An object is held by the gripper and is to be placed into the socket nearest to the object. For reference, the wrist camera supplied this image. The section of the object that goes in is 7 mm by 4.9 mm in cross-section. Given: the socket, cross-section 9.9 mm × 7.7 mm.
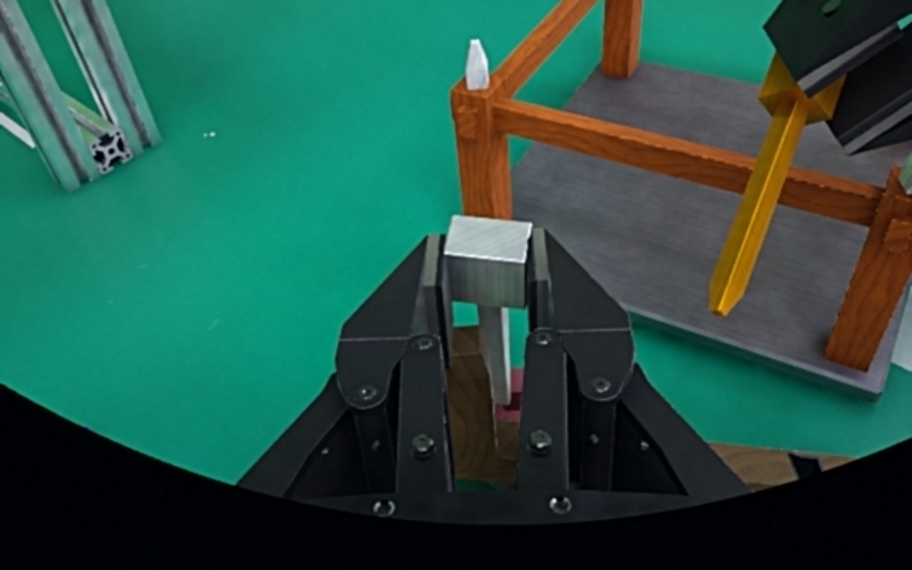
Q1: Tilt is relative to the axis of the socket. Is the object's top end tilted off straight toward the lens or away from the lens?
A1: Toward the lens, 10 degrees.
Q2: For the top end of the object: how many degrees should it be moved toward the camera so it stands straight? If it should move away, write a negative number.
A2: -10°
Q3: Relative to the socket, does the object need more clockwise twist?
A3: No.
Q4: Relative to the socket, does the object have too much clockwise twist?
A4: Yes.
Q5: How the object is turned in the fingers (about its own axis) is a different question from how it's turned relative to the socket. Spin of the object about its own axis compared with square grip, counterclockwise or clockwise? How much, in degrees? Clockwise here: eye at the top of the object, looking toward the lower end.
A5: clockwise, 11°
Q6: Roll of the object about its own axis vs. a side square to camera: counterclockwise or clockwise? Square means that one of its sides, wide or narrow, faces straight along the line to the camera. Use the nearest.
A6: clockwise
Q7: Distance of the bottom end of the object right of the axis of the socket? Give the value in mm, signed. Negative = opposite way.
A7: -5.8
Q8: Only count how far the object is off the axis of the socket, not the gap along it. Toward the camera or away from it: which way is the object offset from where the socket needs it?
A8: Toward
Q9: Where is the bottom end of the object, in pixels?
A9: (499, 400)
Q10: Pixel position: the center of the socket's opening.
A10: (517, 401)
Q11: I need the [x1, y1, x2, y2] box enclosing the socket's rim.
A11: [502, 391, 532, 411]
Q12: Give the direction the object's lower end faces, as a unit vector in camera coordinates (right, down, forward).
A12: [0.08, 0.57, 0.81]
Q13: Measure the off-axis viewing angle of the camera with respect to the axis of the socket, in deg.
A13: 36°
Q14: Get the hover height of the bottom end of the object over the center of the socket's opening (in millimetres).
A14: 7.9 mm
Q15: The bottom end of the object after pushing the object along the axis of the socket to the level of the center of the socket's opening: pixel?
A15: (500, 414)
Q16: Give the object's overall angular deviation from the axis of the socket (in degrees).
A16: 10°
